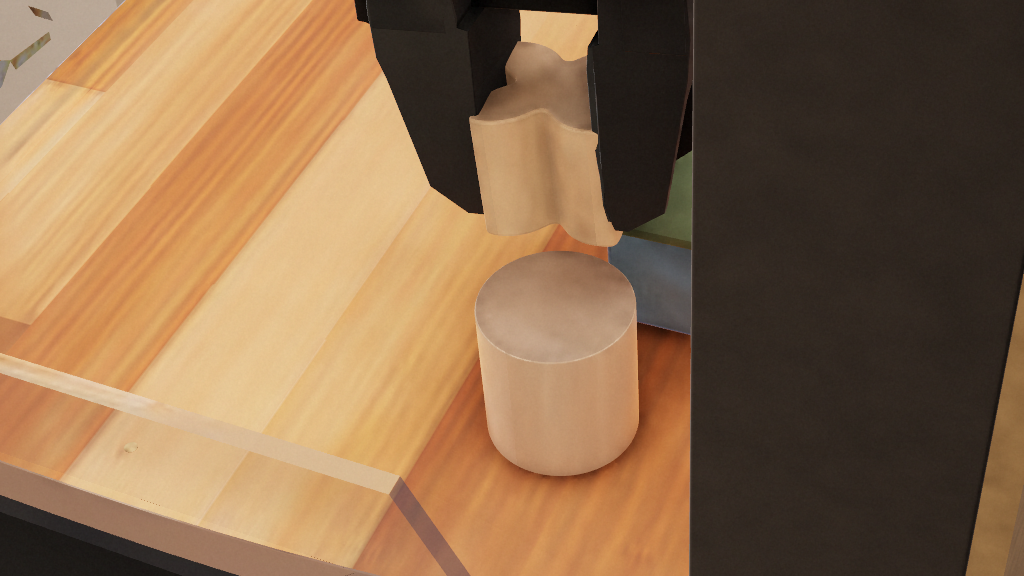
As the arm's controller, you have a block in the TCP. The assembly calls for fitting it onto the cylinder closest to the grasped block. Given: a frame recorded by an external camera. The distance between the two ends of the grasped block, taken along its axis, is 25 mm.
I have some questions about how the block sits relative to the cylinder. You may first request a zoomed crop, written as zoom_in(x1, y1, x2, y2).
zoom_in(360, 40, 760, 440)
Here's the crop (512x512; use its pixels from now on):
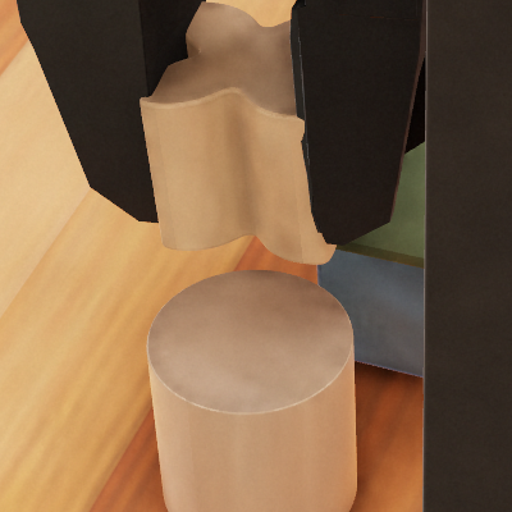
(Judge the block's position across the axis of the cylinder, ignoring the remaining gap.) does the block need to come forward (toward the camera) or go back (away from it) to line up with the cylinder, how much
forward, 16.1 mm
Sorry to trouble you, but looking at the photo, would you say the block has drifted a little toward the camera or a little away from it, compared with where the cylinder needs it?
away
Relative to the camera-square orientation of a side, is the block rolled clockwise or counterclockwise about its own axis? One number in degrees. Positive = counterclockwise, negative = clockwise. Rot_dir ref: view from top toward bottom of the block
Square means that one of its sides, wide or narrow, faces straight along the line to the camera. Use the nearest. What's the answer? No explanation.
-20.5
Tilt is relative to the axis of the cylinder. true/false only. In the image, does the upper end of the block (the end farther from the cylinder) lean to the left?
true
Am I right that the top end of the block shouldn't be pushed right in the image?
No
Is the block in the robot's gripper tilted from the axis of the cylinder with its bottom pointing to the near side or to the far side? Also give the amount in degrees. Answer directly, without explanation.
Near side, 2.7 deg
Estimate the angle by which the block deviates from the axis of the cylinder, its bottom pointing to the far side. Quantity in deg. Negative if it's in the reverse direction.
-2.7
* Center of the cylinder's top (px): (249, 337)
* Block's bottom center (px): (267, 205)
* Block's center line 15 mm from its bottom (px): (257, 118)
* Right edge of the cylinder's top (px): (353, 331)
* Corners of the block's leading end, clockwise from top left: (211, 144), (374, 160), (328, 270), (157, 250)
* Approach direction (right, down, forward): [0.07, 0.73, 0.69]
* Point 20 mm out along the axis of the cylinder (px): (242, 229)
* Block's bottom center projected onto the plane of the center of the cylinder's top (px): (270, 258)
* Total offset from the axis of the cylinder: 16.5 mm
